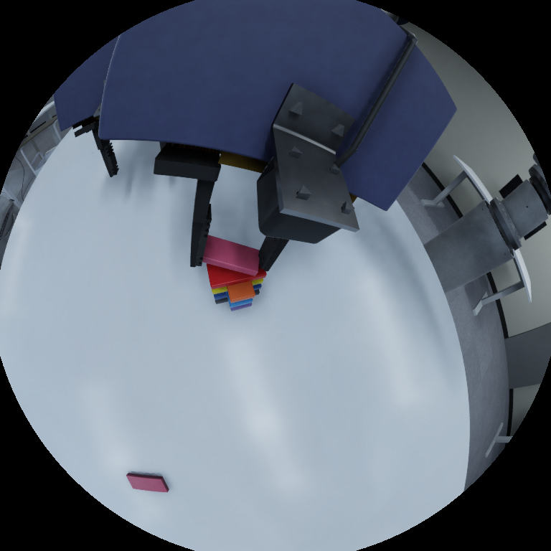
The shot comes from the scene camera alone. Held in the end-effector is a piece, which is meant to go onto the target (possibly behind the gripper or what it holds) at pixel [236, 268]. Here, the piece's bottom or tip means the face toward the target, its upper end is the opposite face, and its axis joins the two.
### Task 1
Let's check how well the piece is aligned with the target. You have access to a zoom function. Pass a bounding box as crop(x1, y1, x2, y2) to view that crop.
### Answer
crop(160, 170, 310, 320)
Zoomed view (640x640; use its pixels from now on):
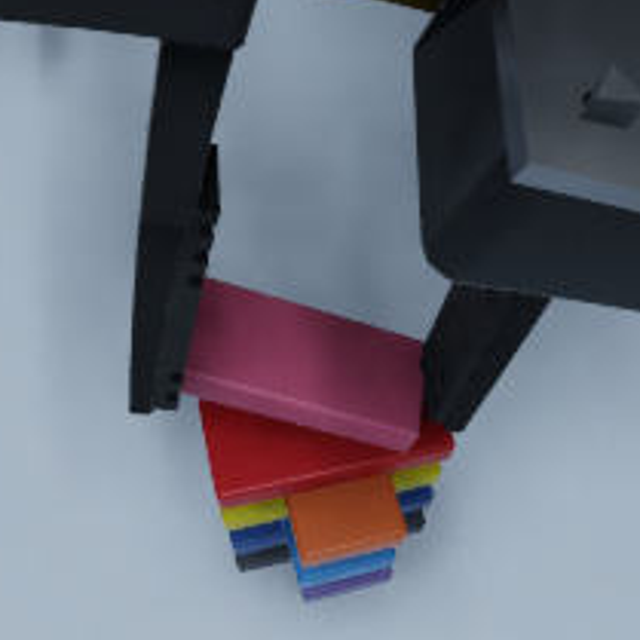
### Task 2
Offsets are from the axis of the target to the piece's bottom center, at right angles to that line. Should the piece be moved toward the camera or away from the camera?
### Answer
toward the camera
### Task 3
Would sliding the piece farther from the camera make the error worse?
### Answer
Yes
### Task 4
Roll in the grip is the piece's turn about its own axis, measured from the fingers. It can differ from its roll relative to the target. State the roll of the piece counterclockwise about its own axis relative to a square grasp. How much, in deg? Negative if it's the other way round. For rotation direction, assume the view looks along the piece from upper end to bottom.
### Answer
-13.2
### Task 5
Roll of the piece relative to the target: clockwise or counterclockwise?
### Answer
Clockwise
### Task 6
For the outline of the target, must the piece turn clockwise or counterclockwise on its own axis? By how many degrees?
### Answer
22.1° counterclockwise
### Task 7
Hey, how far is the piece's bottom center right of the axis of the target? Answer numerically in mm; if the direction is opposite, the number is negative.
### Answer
-6
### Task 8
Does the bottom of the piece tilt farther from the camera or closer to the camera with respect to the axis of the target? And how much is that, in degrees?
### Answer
4.6° closer
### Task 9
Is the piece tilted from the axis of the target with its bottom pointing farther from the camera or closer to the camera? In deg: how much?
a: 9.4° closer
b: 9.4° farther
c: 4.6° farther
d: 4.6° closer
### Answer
d
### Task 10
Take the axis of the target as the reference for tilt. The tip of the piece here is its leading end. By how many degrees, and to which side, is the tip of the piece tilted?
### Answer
14.5° to the left
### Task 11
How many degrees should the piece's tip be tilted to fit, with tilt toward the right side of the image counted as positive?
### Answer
14.5°
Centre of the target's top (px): [325, 421]
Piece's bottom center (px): [293, 373]
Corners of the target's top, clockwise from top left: [195, 395], [428, 350], [459, 447], [215, 501]
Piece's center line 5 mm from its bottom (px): [300, 357]
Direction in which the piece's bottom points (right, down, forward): [-0.43, 0.43, 0.79]
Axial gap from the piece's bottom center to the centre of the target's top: 8 mm
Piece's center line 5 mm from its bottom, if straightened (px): [293, 359]
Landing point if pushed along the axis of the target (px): [293, 393]
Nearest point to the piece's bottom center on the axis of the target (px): [326, 402]
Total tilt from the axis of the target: 15.2°
